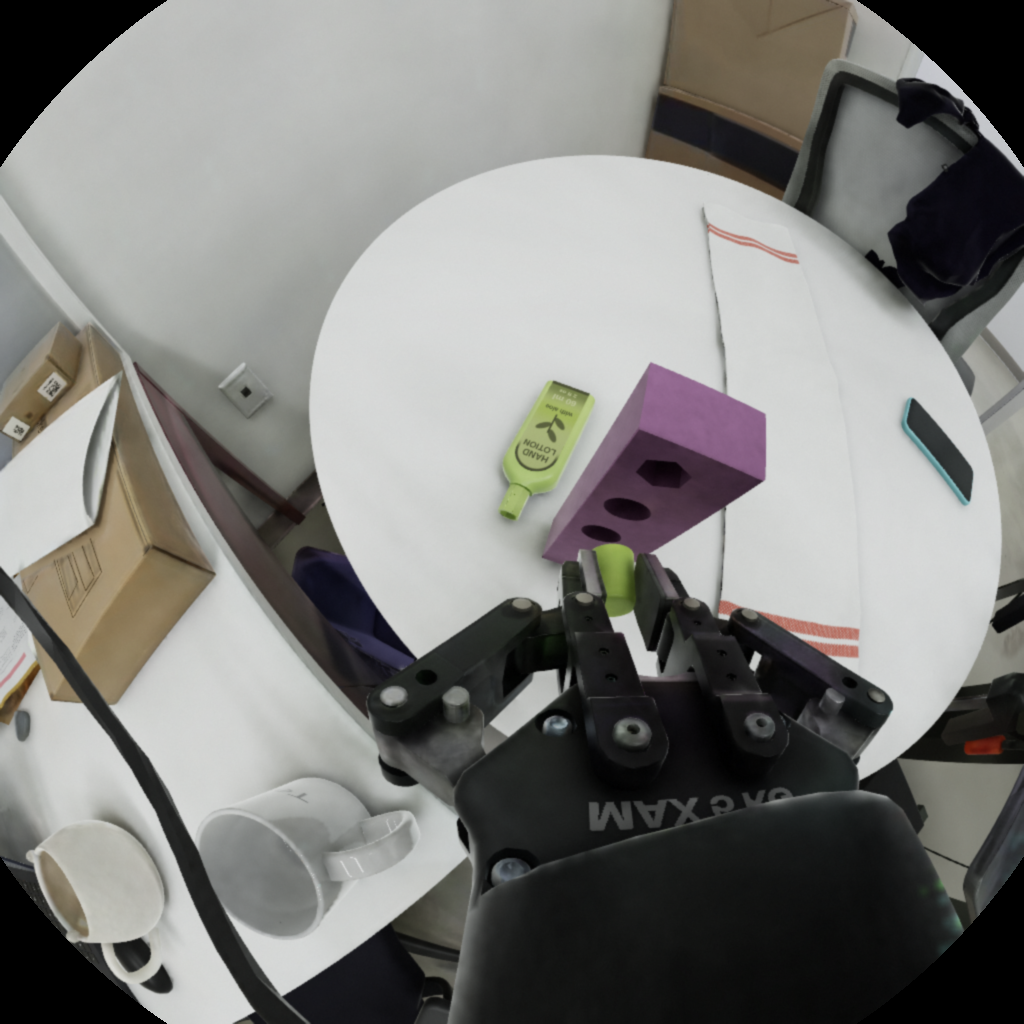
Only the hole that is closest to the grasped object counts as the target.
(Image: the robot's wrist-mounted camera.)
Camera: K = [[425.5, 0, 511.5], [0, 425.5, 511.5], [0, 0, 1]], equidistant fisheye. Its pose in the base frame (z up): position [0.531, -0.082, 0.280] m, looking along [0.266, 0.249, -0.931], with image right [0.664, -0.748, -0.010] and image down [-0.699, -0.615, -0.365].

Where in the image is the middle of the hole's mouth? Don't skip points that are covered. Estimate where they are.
(627, 509)

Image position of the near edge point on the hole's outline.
(629, 499)

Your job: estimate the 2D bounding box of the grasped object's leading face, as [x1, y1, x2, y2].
[587, 543, 633, 568]

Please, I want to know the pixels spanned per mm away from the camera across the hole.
1.0

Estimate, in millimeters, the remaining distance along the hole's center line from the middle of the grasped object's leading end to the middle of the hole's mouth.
21 mm

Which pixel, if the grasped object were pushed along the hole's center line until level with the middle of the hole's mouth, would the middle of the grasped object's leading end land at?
(620, 512)

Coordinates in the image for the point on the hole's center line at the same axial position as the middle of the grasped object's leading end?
(616, 554)

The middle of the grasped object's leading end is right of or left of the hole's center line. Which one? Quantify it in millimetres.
left, 2 mm

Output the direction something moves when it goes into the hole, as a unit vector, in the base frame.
[0.91, 0.41, 0.00]

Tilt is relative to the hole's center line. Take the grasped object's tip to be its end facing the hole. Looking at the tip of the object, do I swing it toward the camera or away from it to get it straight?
Toward

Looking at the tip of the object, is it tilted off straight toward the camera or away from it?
Away

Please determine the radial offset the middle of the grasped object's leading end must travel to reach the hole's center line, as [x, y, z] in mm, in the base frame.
[0.7, -1.7, 4.2]

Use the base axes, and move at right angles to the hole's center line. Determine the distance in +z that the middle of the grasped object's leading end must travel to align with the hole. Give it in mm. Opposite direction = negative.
4

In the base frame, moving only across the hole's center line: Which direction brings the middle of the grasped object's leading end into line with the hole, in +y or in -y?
-y

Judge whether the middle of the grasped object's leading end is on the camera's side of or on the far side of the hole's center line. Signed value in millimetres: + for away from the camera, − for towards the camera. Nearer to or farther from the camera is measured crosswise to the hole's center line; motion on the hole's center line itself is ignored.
4

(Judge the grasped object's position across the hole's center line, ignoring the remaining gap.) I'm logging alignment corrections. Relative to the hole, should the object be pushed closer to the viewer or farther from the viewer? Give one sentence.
It should be pushed closer to the viewer.

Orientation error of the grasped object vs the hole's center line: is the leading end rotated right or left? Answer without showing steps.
left
